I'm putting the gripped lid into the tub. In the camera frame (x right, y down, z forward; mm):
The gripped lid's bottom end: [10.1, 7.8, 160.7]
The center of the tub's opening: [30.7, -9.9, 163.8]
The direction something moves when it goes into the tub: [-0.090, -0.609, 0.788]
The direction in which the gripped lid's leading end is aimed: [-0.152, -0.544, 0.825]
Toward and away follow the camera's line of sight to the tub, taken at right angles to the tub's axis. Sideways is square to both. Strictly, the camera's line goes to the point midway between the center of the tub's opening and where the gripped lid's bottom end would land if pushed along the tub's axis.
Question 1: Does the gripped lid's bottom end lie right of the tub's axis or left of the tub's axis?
Left
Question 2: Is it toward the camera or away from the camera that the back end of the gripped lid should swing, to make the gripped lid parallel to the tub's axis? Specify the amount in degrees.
Away, 3°
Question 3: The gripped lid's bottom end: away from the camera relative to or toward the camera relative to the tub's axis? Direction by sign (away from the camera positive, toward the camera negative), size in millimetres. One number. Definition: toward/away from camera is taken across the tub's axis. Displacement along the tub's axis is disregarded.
4.8
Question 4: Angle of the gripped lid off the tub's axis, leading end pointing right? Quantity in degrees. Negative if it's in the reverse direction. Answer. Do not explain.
-5
